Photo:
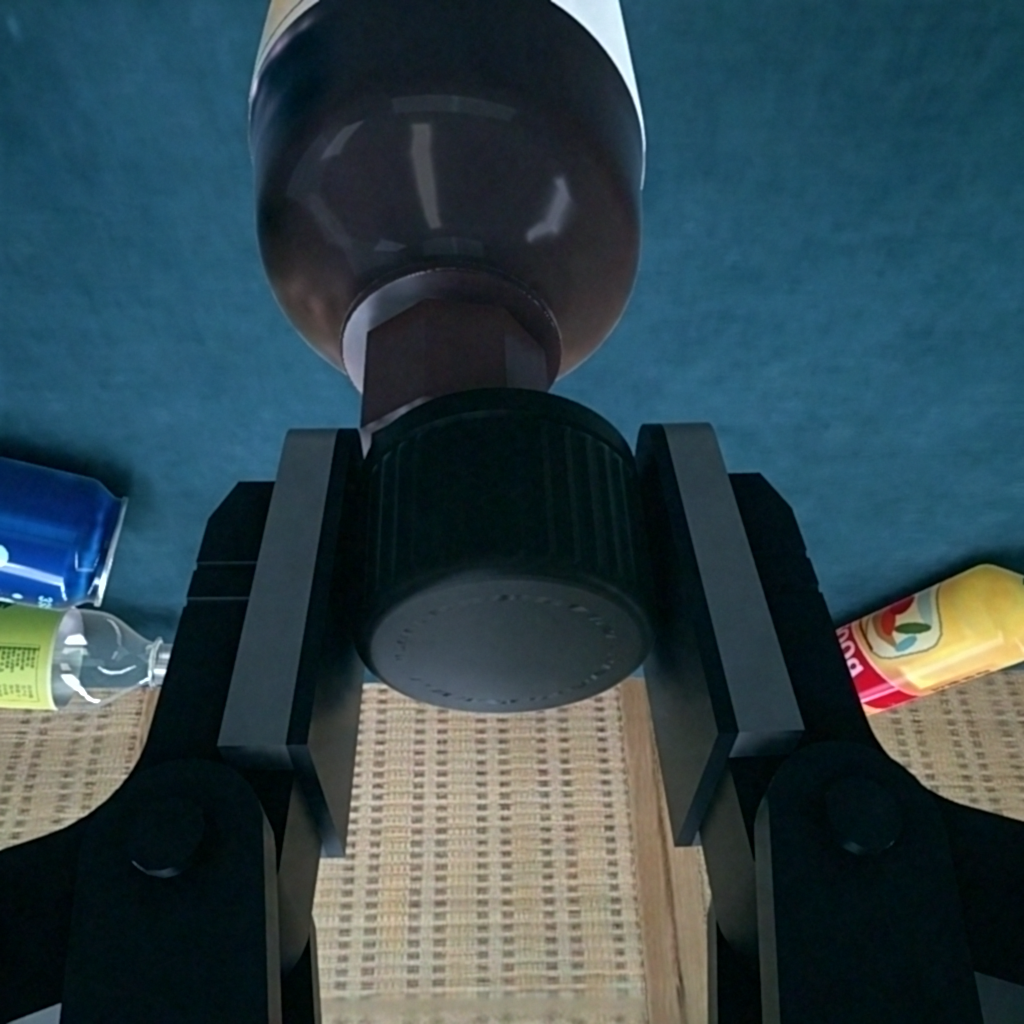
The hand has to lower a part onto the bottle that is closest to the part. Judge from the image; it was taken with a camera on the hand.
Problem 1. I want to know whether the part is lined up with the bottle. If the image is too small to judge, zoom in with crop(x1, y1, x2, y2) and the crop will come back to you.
crop(240, 130, 830, 720)
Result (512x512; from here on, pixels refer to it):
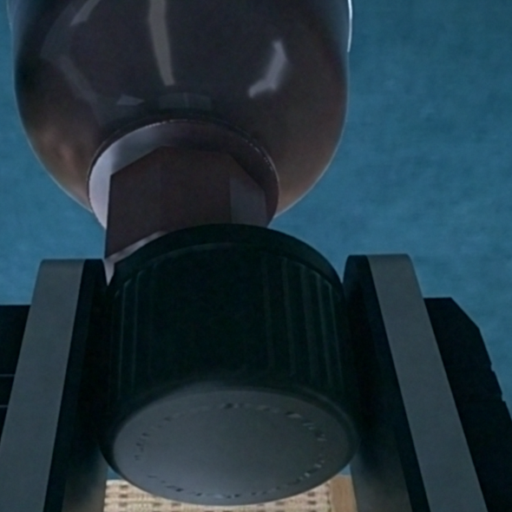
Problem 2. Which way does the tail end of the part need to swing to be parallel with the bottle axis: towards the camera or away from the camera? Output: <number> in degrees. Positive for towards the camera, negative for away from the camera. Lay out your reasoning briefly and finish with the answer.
If it were straight, the part would be seen about 55° from end-on
It's seen about 52° from end-on
Its tail end leans 55 - 52 = 3° towards the camera, so its leading end points away from the camera
Answer: -3
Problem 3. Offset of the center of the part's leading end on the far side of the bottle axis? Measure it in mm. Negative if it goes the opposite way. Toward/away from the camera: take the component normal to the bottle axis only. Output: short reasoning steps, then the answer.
Leading end at [225, 311], bottle at [184, 288]
Gap along the axis ≈ 12.0 mm
Pushed straight on, it lands at [223, 237]
Its miss has a component of 51.3 px towards the camera
Scale that way ≈ 4.56 px/mm
Offset = 51.3 / 4.56 = 11.2 mm
Answer: -11.2
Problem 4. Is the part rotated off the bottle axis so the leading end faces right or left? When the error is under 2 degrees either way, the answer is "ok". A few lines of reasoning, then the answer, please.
Leading end at [225, 311]
10 mm back along its center line: [228, 379]
If it were straight, that would be at [227, 381]
The difference has a component of 1.0 px right
At about 8.6 px/mm, that's 1.0 / 8.6 = 0.1 mm
Its tail end leans asin(0.1 / 10) = 1° that way, so its leading end points left
Answer: ok
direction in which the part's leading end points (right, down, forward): [-0.04, -0.80, 0.59]
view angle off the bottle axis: 53 degrees
